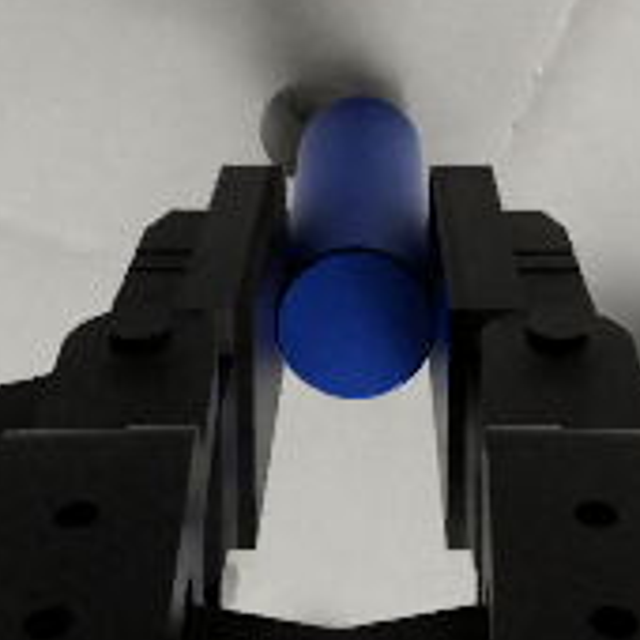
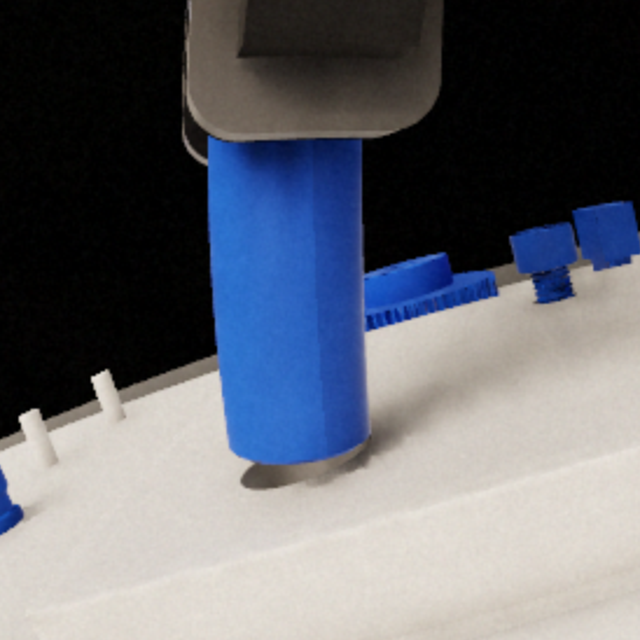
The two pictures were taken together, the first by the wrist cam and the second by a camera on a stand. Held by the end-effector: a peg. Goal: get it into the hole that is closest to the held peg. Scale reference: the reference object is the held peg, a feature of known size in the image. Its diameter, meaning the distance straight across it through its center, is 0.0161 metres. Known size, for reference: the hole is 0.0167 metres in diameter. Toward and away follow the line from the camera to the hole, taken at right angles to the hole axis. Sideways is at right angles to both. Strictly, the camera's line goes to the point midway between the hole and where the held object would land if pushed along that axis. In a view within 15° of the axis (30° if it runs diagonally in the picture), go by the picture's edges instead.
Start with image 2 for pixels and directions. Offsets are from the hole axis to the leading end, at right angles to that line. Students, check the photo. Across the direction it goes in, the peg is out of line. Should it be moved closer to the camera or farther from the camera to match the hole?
Farther

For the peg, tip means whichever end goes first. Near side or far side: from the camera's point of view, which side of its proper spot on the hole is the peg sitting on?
Near side

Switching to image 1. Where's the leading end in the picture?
[360, 153]

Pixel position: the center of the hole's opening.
[321, 134]

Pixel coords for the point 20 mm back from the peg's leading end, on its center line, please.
[358, 211]

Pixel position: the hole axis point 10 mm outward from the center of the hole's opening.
[312, 176]

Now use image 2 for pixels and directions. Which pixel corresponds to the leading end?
[299, 440]

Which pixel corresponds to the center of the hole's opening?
[305, 455]

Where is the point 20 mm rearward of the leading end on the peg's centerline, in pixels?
[286, 257]

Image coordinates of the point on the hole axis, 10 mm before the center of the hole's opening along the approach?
[277, 377]

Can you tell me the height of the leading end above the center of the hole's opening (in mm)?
3.5 mm

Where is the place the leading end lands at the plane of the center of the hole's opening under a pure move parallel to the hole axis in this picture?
[310, 468]

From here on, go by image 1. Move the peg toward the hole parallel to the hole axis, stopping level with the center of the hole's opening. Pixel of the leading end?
[362, 138]
